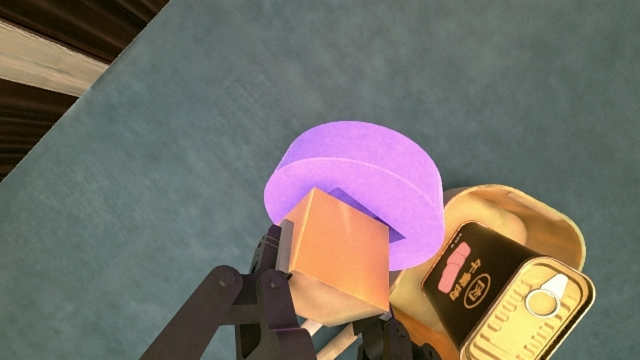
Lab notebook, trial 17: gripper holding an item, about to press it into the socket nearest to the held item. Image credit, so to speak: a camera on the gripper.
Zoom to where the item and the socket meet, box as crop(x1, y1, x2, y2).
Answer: crop(250, 90, 520, 360)
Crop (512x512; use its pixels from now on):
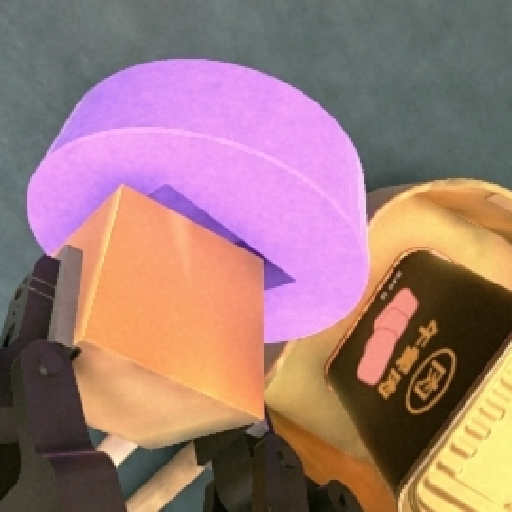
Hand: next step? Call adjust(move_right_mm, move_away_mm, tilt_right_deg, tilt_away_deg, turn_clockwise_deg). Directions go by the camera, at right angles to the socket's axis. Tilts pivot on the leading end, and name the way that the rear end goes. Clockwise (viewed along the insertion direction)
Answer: adjust(10.1, 7.0, -8, 2, 4)
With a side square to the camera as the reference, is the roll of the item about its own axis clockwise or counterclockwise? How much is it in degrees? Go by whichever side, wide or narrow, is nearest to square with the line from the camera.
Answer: Clockwise, 29°
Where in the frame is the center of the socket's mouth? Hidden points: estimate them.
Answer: (181, 259)
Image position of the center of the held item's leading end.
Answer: (151, 257)
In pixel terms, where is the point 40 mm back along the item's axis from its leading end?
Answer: (133, 376)
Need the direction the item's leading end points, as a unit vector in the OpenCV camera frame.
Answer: [0.15, -0.70, 0.70]
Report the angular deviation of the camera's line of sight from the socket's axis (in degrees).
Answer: 57°
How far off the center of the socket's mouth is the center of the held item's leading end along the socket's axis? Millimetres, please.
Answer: 7 mm
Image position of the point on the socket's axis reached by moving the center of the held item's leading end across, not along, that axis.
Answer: (176, 276)
